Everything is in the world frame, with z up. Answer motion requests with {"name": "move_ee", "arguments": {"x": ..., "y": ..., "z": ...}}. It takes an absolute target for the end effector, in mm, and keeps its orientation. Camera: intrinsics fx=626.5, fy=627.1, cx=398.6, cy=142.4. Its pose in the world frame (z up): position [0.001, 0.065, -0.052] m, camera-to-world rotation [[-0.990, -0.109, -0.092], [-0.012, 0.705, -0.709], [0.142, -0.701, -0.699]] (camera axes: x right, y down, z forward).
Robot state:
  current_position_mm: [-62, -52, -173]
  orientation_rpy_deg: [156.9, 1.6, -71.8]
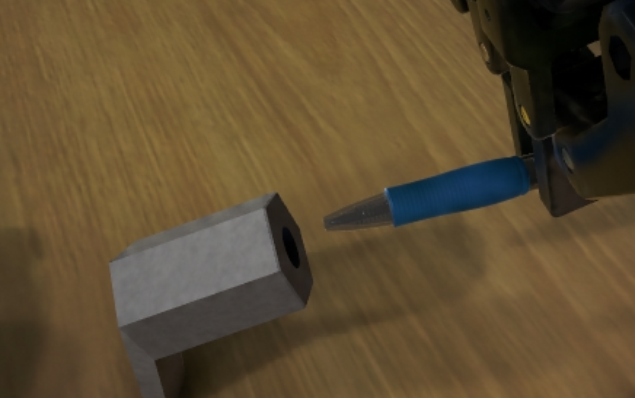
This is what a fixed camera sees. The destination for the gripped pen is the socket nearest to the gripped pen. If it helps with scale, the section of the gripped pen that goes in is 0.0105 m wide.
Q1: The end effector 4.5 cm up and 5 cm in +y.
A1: {"name": "move_ee", "arguments": {"x": -62, "y": -2, "z": -128}}
